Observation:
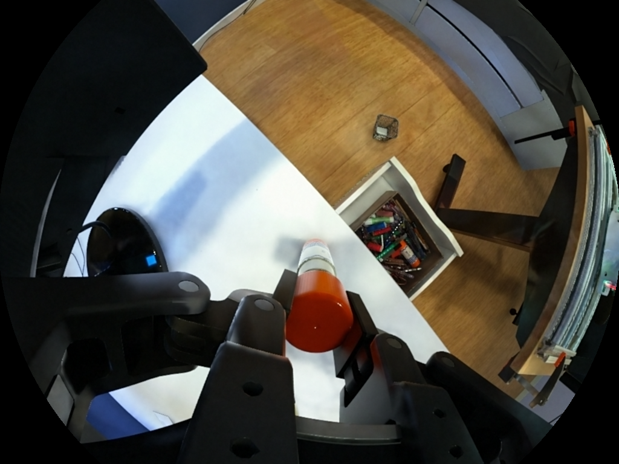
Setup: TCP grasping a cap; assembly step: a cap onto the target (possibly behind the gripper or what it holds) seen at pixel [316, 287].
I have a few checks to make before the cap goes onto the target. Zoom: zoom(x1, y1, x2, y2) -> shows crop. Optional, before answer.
zoom(270, 230, 390, 350)
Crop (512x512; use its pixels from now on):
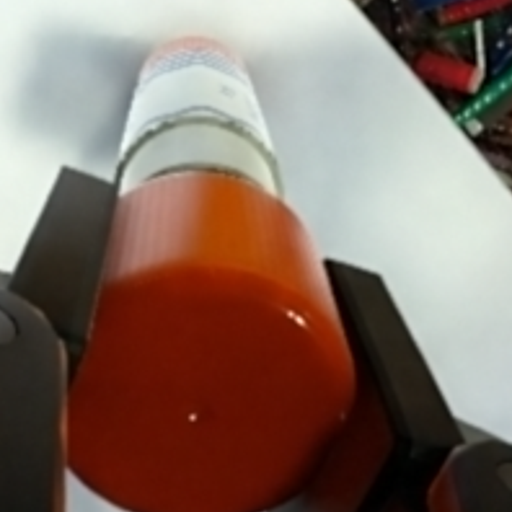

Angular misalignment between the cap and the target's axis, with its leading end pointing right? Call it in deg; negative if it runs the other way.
+0.2

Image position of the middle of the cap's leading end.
(196, 290)

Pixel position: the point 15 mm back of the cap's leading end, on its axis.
(197, 358)

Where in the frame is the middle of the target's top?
(199, 245)

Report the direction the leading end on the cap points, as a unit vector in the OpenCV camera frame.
[0.02, -0.13, 0.99]

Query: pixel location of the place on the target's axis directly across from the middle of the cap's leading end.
(201, 327)

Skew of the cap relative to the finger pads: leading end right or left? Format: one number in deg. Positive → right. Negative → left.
+0.6

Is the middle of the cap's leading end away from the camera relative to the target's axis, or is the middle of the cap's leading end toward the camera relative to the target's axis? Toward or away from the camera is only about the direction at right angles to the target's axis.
Toward

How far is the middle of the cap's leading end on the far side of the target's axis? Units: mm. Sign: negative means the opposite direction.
-4.4

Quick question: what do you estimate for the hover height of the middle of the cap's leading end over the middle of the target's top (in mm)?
24.1

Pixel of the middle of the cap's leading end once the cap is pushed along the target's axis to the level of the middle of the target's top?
(195, 214)
